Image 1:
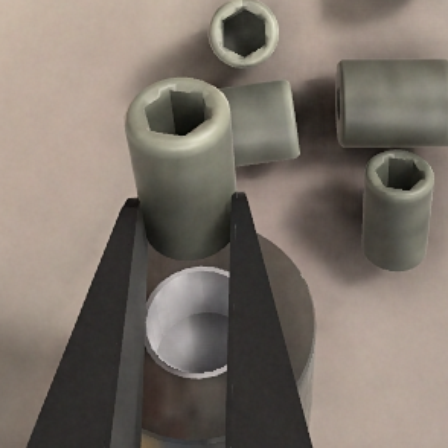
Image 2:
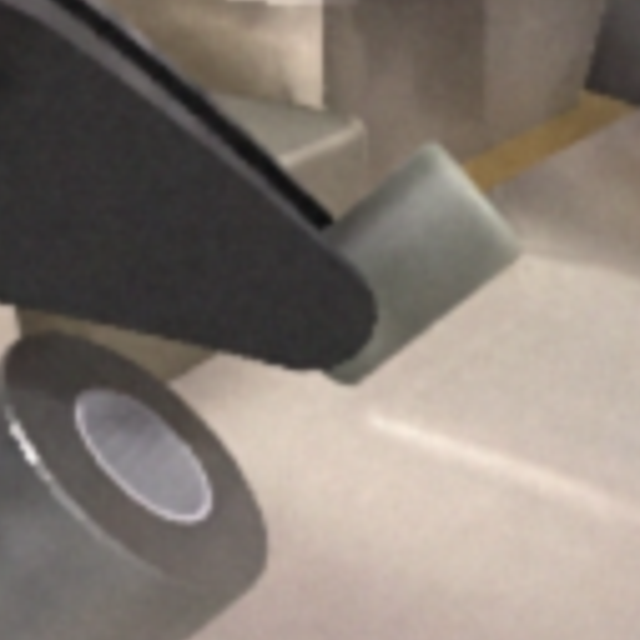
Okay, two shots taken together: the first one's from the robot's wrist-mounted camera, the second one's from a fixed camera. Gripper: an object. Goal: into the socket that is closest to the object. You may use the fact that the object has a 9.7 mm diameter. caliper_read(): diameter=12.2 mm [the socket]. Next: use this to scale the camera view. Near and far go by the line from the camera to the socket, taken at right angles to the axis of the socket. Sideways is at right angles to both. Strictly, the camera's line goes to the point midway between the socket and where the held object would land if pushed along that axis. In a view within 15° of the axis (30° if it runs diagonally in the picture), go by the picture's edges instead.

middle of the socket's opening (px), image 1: (200, 319)
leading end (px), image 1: (192, 225)
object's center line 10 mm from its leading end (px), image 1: (183, 158)
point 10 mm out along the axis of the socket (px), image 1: (193, 273)
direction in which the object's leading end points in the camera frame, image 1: [0.04, 0.80, 0.60]
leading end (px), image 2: (305, 337)
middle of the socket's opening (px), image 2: (145, 452)
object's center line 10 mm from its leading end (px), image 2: (410, 251)
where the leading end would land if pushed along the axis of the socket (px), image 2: (168, 468)
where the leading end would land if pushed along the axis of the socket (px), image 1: (201, 300)

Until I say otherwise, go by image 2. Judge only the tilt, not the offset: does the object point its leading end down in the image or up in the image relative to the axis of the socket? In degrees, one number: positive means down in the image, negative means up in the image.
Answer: -4

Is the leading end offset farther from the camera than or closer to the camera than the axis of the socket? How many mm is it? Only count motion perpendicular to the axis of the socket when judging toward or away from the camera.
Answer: 1.0 mm farther

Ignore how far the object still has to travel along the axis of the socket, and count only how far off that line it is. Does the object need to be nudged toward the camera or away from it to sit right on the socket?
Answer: Toward it

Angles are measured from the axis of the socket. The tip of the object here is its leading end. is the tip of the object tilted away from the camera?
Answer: no

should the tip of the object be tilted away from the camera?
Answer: yes

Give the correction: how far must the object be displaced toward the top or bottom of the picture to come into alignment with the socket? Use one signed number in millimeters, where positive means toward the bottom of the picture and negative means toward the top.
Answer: -2.1 mm

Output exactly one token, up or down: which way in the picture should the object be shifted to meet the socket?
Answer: up

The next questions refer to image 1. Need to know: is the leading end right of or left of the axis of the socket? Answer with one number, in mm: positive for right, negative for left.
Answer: +0.5
